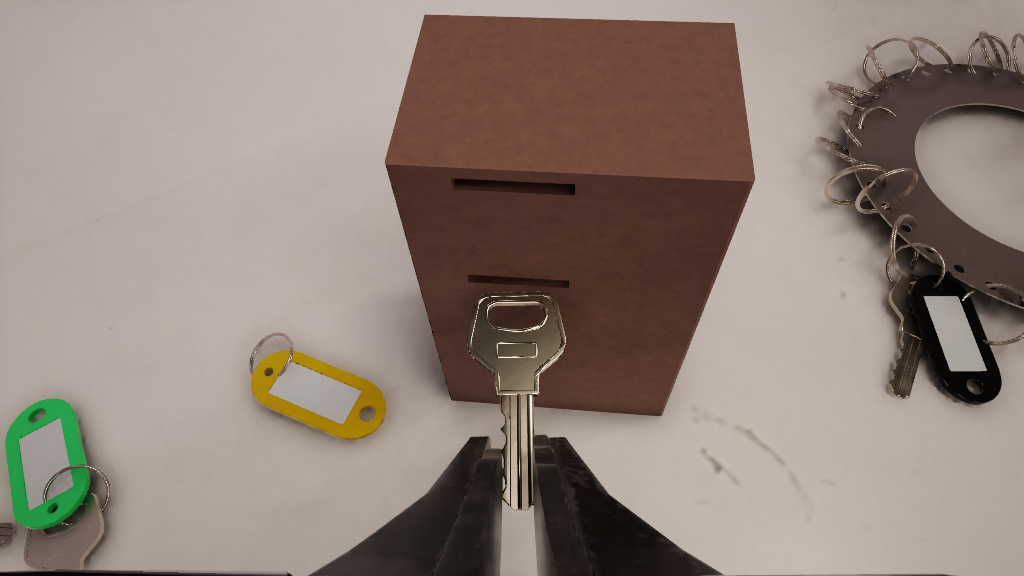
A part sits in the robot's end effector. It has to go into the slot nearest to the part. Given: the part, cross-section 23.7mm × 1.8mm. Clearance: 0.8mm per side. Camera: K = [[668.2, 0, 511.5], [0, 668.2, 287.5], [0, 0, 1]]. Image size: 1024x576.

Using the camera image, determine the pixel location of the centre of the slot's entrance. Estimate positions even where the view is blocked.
(517, 281)
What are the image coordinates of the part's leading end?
(516, 293)
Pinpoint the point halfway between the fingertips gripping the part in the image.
(516, 425)
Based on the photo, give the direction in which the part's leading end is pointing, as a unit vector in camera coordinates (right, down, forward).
[-0.01, -0.92, 0.39]
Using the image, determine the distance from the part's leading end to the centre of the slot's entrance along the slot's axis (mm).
2 mm
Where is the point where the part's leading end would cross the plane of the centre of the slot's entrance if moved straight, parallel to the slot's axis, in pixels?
(516, 285)
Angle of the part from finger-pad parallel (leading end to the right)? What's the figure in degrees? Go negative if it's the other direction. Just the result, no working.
0
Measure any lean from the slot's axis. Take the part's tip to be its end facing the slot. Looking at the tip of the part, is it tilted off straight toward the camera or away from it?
Toward
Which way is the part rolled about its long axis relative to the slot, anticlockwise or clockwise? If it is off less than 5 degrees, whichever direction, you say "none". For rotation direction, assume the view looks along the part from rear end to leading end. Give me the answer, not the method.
none
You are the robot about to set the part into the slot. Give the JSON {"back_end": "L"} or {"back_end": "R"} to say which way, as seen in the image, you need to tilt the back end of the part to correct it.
{"back_end": "L"}
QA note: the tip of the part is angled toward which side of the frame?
Left
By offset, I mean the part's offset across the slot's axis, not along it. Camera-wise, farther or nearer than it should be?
Farther
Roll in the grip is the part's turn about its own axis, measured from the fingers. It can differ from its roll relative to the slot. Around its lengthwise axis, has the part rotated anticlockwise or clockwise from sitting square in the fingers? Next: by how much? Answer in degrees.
0 degrees
